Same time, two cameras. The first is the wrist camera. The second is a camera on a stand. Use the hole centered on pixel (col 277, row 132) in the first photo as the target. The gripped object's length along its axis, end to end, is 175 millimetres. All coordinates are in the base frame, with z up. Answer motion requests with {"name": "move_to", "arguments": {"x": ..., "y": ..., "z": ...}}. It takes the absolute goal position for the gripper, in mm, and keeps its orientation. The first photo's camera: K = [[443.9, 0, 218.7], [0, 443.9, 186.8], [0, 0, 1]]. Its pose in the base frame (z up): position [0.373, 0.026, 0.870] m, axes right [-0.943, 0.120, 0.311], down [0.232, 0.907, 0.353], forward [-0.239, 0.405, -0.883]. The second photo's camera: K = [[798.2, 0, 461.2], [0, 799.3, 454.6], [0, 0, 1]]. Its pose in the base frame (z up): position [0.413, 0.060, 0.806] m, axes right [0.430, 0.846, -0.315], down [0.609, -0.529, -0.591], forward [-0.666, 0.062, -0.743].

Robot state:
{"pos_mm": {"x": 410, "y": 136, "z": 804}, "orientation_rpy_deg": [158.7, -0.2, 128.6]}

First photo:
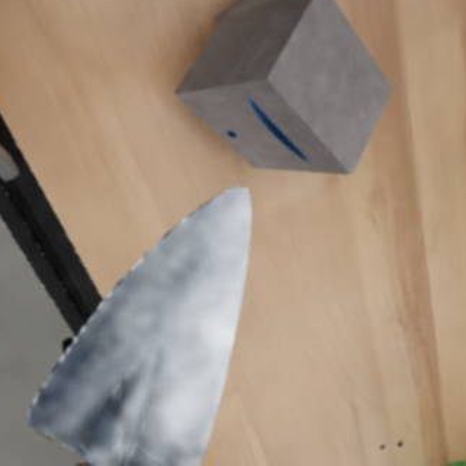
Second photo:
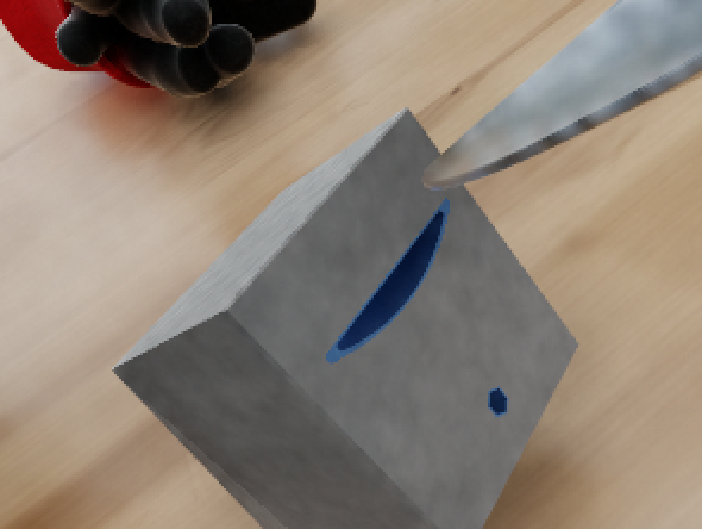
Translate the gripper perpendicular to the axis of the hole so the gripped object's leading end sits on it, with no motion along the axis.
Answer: {"name": "move_to", "arguments": {"x": 408, "y": 148, "z": 789}}
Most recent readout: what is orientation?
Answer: [158.7, -0.2, 128.6]
